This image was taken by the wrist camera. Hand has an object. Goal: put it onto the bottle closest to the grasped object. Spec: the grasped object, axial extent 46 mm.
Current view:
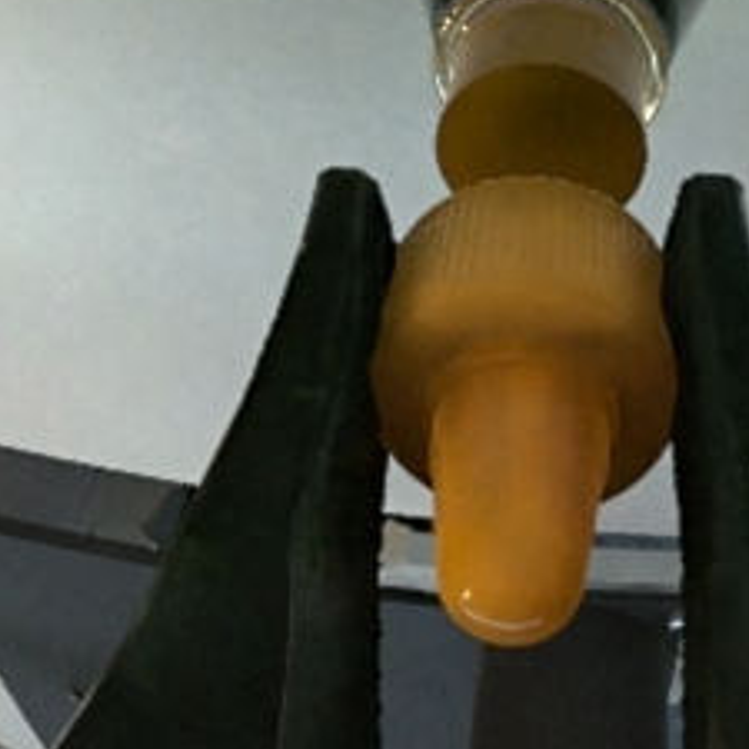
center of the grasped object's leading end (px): [530, 300]
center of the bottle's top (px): [540, 154]
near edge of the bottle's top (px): [550, 63]
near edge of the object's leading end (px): [543, 175]
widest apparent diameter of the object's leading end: 286 px
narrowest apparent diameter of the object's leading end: 235 px
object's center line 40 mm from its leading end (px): [511, 566]
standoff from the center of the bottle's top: 18.7 mm
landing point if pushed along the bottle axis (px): [540, 195]
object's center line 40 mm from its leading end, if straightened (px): [500, 613]

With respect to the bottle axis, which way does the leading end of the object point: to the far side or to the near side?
far side

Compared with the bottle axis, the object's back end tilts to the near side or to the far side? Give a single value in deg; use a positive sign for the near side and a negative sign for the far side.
9.5

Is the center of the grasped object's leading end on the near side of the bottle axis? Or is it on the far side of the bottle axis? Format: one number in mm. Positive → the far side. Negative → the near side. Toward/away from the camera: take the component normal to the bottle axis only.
6.1

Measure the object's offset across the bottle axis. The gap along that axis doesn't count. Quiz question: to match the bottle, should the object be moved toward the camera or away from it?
Toward it
